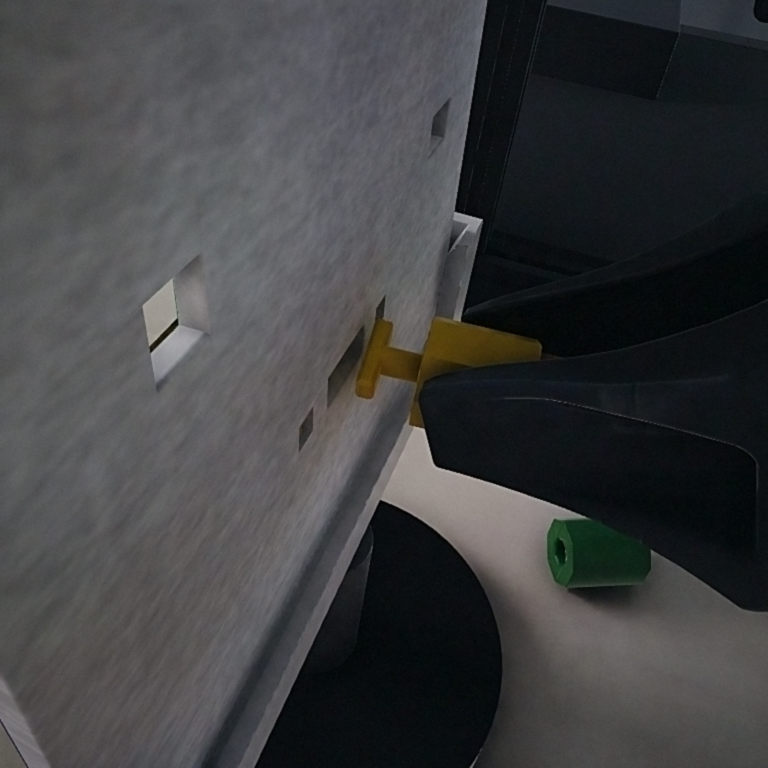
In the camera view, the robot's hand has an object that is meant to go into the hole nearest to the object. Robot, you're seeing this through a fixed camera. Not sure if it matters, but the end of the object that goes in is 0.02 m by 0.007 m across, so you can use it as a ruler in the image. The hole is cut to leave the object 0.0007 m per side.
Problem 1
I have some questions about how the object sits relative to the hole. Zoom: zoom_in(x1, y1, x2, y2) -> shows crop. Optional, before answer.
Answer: zoom_in(280, 280, 500, 500)
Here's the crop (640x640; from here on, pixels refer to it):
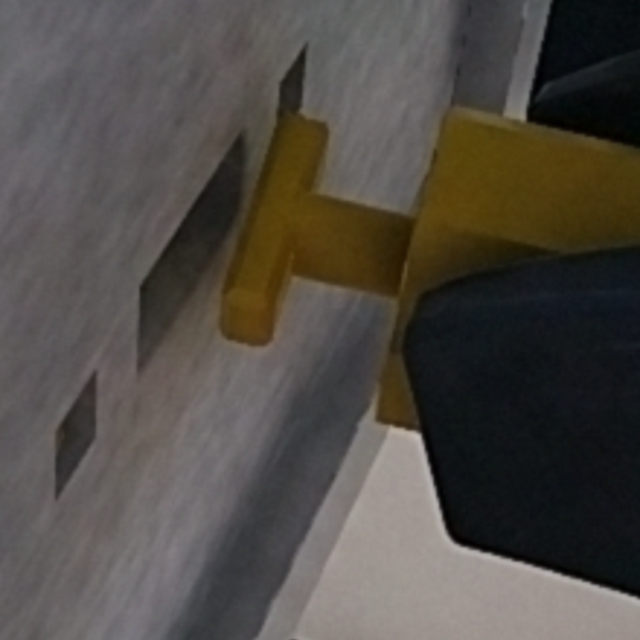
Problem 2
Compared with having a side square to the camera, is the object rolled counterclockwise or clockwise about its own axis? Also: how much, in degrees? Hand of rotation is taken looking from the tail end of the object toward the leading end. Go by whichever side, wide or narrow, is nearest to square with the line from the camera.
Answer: Clockwise, 35.9 degrees
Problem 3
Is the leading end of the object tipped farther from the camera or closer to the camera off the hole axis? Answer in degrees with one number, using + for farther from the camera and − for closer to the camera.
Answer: -7.1
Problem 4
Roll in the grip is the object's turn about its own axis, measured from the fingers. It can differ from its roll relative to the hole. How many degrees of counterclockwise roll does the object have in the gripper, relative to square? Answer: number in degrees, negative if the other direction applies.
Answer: 16.0
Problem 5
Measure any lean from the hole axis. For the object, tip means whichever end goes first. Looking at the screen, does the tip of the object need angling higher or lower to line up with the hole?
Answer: Higher
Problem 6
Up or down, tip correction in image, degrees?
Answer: Up 2.5°
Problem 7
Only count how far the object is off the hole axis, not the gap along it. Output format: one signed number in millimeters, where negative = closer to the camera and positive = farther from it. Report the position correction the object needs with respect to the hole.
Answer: -3.6
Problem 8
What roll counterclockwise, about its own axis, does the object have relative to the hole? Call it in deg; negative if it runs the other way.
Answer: 14.3
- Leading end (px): (249, 221)
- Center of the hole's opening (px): (193, 248)
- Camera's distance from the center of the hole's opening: 17.1 cm
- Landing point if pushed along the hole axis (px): (215, 211)
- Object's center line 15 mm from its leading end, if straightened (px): (425, 271)
